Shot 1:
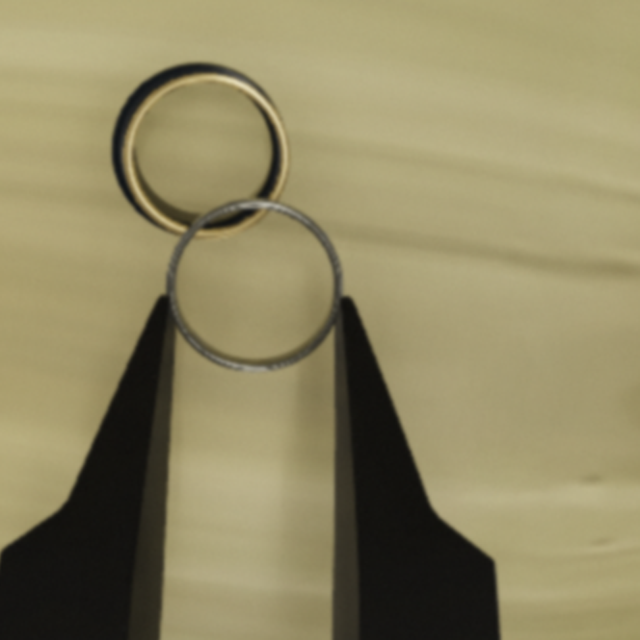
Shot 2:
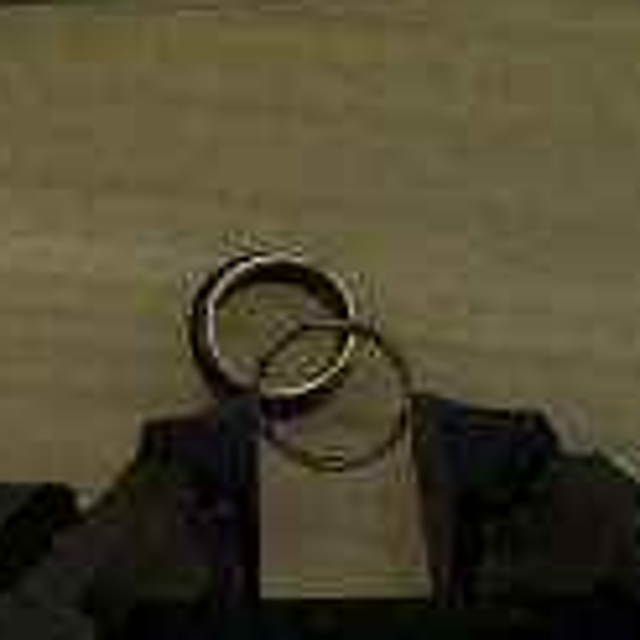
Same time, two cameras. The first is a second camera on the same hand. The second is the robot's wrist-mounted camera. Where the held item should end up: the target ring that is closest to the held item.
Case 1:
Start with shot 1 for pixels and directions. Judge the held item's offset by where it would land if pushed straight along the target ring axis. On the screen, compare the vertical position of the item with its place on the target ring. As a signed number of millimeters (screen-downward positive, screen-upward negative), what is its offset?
+14 mm
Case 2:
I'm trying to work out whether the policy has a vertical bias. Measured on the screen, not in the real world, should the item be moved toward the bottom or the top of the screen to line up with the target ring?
Top
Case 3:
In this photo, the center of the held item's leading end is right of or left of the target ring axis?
Right
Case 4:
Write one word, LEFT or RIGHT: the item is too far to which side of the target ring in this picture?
RIGHT
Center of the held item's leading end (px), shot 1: (254, 284)
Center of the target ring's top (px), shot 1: (205, 157)
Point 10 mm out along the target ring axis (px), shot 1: (196, 168)
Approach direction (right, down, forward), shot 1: [0.07, -0.26, 0.96]
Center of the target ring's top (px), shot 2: (280, 320)
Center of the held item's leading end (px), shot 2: (332, 397)
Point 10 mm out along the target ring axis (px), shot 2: (279, 289)
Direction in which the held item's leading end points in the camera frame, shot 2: [-0.01, 0.54, 0.84]
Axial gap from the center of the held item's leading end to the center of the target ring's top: 7 mm
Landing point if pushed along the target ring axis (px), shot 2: (331, 417)
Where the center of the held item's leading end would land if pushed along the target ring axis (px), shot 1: (256, 267)
